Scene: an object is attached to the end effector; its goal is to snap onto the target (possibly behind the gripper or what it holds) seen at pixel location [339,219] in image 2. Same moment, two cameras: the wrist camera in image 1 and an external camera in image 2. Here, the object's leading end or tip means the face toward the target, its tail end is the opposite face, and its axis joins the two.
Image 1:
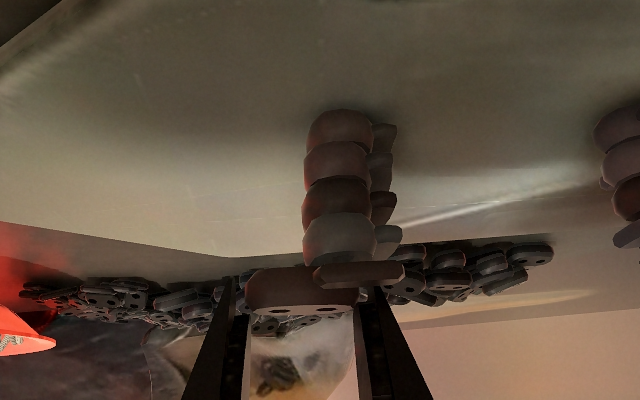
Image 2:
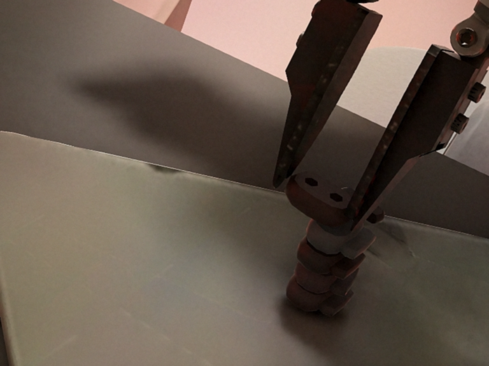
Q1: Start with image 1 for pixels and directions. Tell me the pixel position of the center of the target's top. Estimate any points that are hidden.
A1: (340,264)

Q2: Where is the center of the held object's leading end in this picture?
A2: (302,273)

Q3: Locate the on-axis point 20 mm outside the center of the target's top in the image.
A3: (349,373)

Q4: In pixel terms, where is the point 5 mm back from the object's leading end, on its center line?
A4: (302,298)

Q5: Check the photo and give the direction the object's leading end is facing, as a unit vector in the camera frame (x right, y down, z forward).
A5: [-0.05, -0.93, 0.36]

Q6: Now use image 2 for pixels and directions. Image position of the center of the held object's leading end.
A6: (315,208)

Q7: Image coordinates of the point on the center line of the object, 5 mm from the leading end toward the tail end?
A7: (321,195)

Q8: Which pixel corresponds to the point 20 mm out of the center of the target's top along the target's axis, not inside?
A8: (364,167)

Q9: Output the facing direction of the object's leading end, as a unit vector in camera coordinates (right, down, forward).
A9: [-0.30, 0.78, 0.55]

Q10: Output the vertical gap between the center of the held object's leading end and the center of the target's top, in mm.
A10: 1 mm

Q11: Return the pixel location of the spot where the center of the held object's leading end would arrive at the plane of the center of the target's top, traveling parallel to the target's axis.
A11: (315,209)

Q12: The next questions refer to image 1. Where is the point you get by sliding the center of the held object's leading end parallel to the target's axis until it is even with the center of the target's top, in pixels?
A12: (301,270)

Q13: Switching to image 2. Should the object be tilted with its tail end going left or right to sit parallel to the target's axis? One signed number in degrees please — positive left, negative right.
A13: -1.4

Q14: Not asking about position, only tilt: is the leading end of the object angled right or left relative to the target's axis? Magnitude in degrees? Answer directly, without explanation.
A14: right, 1.4°

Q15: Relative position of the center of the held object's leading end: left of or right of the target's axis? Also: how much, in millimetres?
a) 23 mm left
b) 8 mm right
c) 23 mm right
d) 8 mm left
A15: d

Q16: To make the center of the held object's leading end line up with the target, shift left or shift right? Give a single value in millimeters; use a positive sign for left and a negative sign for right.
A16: -8

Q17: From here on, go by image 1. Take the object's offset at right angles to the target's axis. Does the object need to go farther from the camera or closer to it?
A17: Closer to the camera, by 2 mm.
